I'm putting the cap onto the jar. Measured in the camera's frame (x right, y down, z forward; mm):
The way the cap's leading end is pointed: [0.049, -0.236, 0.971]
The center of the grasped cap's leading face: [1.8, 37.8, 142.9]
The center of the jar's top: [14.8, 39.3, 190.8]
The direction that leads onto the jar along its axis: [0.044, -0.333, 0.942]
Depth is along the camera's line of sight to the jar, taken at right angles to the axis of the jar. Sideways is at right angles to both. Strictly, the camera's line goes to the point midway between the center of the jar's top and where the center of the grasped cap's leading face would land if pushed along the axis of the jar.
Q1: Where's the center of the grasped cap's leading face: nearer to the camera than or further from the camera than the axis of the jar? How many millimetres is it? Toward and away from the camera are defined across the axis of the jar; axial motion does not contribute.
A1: nearer, 17.7 mm
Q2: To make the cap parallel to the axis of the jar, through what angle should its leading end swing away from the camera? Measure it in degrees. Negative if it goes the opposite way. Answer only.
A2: -6
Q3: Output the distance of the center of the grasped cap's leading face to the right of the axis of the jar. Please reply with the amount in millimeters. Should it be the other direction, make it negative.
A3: -10.6
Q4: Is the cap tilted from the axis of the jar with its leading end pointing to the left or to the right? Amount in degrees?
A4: 0°
